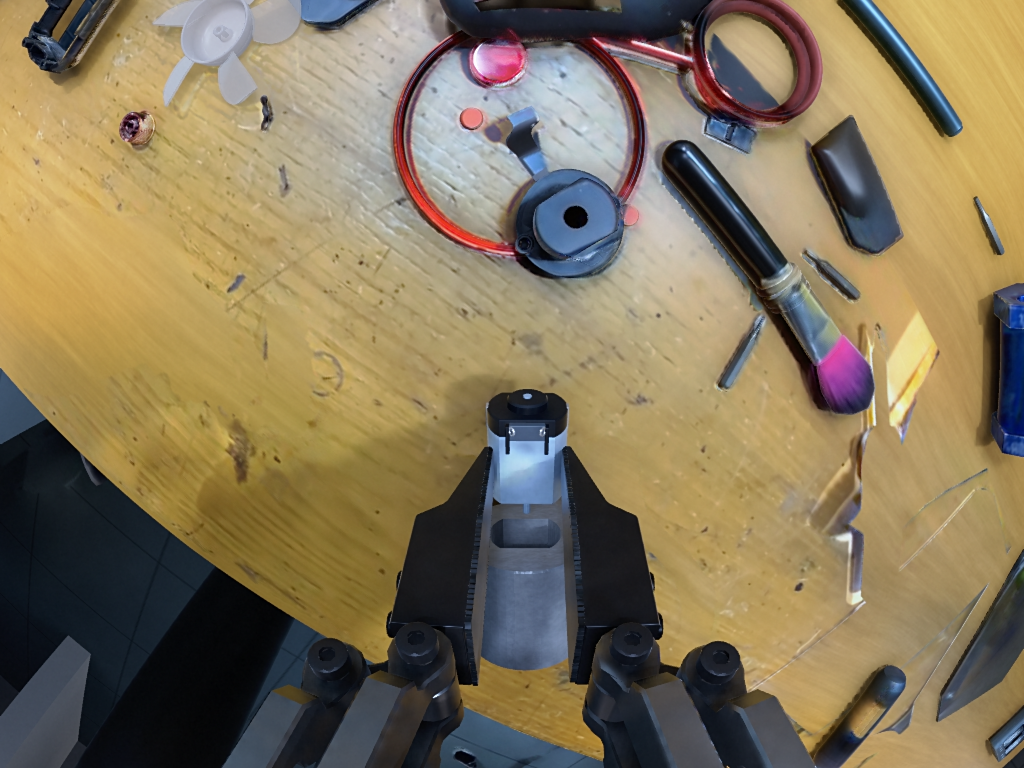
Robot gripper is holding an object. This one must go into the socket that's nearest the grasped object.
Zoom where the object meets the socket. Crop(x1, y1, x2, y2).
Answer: crop(370, 380, 630, 640)
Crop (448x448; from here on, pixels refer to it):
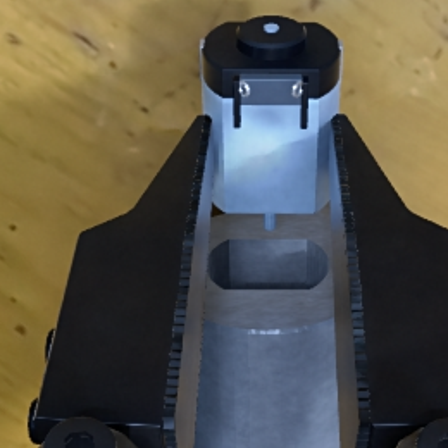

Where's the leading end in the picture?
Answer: (269, 228)

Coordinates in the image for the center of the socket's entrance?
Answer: (267, 263)

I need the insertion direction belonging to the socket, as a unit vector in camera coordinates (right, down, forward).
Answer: [0.02, 0.96, 0.29]

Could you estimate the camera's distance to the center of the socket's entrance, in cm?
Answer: 15.4 cm

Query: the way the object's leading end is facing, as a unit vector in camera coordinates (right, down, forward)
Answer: [0.01, 0.90, 0.43]

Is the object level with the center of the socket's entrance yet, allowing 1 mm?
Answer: no

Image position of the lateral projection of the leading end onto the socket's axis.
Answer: (267, 218)

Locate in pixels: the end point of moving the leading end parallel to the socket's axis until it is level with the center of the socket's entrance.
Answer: (269, 273)

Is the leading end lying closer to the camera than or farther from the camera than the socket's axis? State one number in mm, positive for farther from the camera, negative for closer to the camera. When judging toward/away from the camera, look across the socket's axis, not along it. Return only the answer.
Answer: -3.1

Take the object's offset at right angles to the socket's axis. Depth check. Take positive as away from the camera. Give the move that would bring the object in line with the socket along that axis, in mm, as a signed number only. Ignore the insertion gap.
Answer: +3.1

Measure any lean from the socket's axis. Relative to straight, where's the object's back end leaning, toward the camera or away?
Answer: It's leaning toward the camera.

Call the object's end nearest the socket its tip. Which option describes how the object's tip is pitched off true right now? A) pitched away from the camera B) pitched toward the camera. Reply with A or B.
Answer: A

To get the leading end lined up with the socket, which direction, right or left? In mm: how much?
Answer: left, 0.4 mm

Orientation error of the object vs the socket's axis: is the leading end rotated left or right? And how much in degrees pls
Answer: left, 1°
